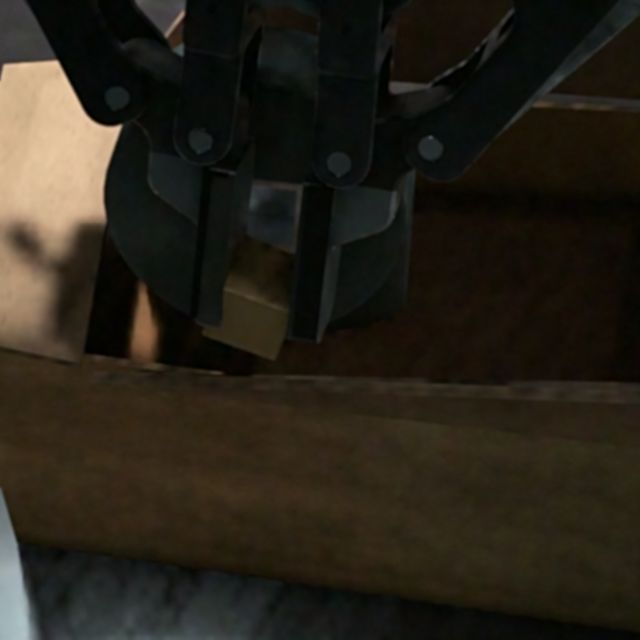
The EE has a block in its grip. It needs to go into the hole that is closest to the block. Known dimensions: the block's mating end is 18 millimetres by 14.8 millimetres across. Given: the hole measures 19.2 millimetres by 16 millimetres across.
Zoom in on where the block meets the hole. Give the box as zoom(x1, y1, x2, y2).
zoom(170, 170, 440, 440)
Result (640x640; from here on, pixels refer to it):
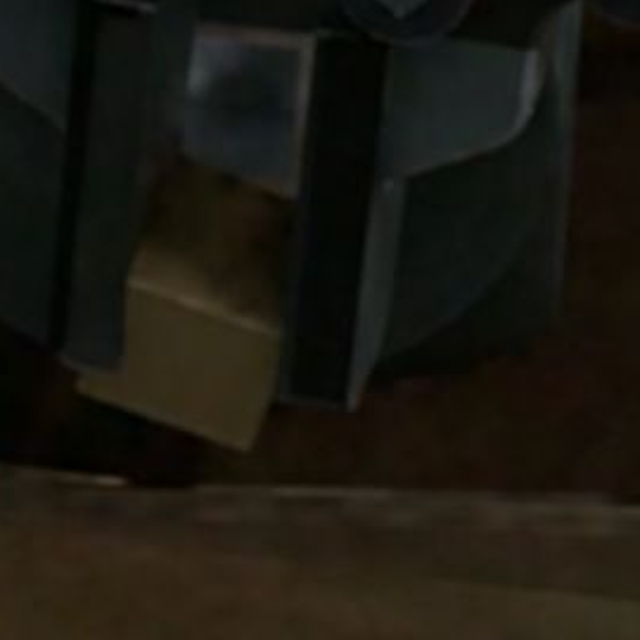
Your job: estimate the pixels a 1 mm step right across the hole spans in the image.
10.4
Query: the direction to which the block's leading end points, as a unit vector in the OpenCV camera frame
[0.23, -0.59, 0.77]
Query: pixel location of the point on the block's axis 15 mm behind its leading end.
[187, 332]
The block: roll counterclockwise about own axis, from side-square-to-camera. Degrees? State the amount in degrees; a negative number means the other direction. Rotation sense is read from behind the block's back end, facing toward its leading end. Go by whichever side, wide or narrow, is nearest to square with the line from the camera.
1
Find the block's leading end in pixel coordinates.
[228, 238]
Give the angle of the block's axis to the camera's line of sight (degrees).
39°
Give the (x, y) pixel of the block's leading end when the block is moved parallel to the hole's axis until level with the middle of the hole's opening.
[258, 113]
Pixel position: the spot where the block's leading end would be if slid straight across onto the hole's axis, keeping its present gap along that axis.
[166, 230]
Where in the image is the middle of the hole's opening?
[198, 104]
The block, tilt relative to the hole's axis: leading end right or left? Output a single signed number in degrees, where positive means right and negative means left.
6
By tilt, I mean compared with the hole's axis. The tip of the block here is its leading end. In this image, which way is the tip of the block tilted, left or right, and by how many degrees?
Right, 6 degrees
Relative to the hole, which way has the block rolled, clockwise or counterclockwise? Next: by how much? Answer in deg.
clockwise, 15°
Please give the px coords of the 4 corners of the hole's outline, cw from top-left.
[102, 24], [300, 48], [292, 183], [97, 159]
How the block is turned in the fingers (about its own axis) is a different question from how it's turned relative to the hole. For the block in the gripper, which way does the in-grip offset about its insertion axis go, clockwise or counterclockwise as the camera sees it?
clockwise
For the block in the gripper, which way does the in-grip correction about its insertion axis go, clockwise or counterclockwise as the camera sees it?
counterclockwise
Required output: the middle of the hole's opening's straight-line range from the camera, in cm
50.7 cm
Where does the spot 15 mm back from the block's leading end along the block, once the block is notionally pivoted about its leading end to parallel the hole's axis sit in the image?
[205, 335]
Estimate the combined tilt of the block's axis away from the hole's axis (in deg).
7°
